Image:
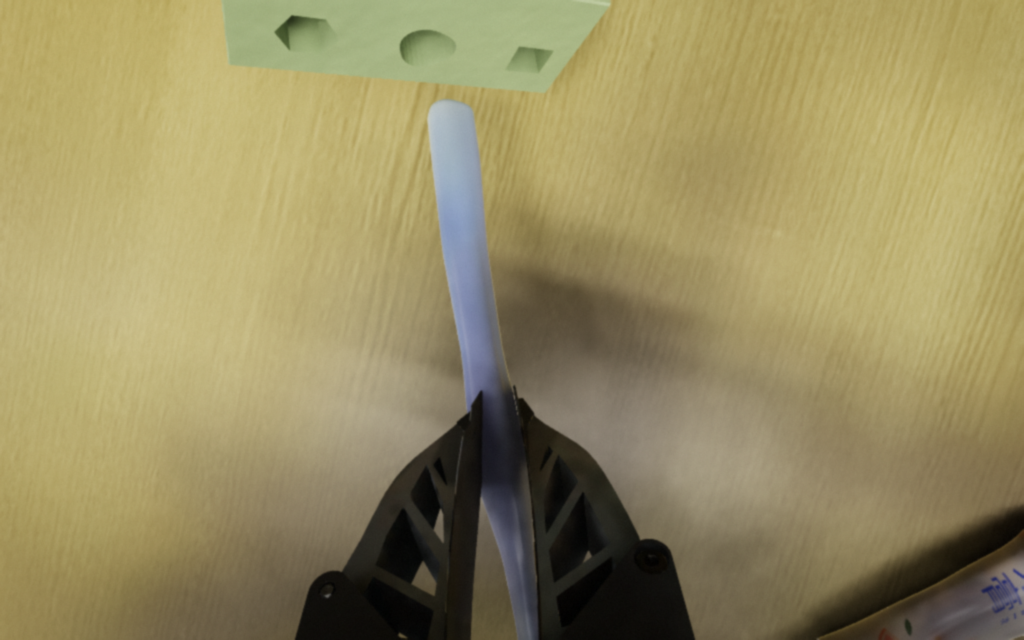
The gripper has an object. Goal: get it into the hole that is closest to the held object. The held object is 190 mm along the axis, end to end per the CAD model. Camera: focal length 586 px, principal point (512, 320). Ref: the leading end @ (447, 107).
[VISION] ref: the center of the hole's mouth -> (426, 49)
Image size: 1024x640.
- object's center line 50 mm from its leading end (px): (469, 263)
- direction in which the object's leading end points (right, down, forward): [-0.14, -0.97, 0.18]
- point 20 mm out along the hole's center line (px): (435, 109)
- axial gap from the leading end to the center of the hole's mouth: 16.4 mm
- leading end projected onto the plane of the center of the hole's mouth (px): (440, 59)
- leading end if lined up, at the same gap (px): (433, 98)
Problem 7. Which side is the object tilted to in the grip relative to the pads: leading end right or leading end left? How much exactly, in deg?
left, 1.5°
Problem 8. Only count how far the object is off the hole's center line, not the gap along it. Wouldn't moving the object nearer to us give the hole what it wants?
Yes
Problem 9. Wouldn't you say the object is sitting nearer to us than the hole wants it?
No
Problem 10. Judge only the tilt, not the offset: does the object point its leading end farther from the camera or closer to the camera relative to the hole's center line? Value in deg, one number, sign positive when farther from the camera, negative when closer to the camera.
0.5
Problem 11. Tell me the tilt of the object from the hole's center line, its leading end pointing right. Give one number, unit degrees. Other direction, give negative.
0.5
